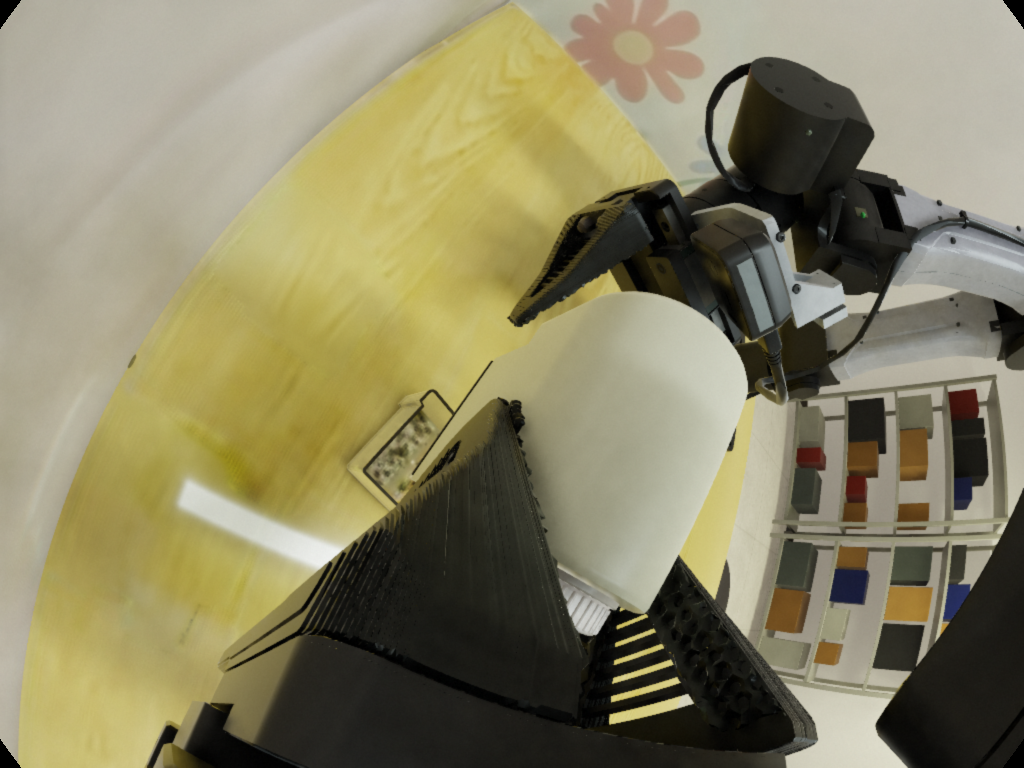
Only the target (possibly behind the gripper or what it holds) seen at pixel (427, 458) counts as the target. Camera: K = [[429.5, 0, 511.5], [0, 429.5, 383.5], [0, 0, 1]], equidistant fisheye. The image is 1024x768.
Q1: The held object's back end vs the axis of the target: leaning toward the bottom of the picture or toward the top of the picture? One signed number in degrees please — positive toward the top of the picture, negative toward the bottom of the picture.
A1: -1
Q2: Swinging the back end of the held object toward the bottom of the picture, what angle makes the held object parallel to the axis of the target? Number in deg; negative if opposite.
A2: -1
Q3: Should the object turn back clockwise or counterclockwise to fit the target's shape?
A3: clockwise
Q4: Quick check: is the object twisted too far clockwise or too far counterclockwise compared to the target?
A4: counterclockwise
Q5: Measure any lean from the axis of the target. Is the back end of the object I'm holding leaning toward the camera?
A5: Yes.
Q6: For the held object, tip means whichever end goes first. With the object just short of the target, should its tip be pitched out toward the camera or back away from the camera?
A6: Out toward the camera
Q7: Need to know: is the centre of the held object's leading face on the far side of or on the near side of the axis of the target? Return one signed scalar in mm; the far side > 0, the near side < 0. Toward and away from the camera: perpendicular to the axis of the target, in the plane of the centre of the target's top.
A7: -9
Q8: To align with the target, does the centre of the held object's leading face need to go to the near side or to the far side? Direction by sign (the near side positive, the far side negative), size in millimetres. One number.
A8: -9
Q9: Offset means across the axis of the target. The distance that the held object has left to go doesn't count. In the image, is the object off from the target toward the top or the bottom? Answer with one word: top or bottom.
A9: top
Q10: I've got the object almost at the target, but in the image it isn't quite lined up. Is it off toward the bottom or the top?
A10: top
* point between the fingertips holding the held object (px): [559, 471]
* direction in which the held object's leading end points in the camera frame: [-0.42, 0.12, 0.90]
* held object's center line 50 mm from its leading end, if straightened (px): [627, 463]
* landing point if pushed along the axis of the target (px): [412, 451]
